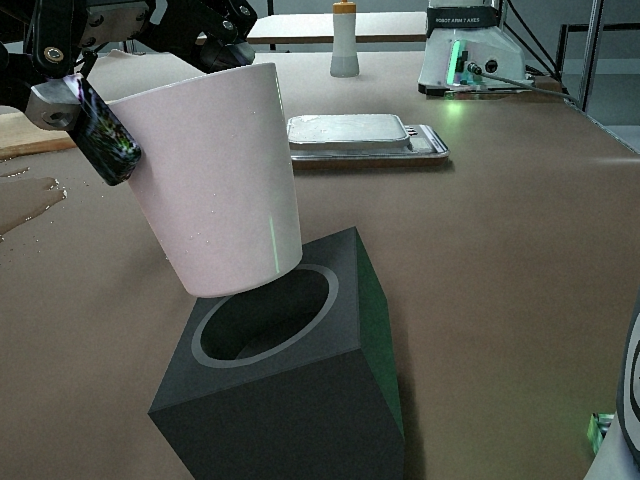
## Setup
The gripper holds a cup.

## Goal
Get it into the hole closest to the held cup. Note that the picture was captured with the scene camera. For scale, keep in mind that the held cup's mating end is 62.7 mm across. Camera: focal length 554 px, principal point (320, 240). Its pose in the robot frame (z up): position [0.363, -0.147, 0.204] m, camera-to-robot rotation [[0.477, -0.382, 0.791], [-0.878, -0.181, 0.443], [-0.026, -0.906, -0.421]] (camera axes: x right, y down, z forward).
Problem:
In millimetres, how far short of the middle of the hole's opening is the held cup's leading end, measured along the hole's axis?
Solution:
18.2 mm
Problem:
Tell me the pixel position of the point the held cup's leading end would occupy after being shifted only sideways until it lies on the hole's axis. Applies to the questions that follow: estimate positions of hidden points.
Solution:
(246, 279)
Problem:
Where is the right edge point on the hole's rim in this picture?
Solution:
(325, 276)
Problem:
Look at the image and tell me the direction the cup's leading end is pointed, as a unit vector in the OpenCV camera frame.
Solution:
[0.26, 0.93, 0.25]
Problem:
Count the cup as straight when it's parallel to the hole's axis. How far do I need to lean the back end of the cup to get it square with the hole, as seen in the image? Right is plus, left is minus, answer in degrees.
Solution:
-10°
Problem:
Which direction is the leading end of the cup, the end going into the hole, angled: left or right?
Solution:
left
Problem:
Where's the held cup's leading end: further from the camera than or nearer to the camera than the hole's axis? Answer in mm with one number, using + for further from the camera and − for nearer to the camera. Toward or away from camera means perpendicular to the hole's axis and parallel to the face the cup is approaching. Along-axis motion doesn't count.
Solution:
5.2
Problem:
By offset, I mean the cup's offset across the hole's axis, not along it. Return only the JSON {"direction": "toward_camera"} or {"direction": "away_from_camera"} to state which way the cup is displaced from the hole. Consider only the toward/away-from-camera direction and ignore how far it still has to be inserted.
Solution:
{"direction": "away_from_camera"}
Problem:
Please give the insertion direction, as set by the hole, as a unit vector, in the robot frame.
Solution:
[0.19, -0.31, -0.93]
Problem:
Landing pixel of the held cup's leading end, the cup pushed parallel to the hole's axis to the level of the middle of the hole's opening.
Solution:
(263, 305)
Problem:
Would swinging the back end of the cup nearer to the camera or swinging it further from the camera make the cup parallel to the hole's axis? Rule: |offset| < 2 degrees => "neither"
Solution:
nearer
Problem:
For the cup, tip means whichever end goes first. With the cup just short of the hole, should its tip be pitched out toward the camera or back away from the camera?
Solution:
Back away from the camera
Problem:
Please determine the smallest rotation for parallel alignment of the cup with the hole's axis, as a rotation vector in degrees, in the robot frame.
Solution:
[-2, -12, 4]
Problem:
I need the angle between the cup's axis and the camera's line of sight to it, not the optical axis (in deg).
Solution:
74
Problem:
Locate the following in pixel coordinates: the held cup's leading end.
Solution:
(246, 274)
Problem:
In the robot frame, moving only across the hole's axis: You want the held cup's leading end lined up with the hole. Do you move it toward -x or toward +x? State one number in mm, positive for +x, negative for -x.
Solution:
-4.1
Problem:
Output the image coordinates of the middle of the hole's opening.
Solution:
(264, 311)
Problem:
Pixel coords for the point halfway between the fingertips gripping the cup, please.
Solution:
(221, 156)
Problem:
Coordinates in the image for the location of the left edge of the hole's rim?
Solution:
(200, 346)
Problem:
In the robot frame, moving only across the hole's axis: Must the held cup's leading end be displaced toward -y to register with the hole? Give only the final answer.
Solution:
yes
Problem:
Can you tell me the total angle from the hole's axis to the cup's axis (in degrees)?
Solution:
13
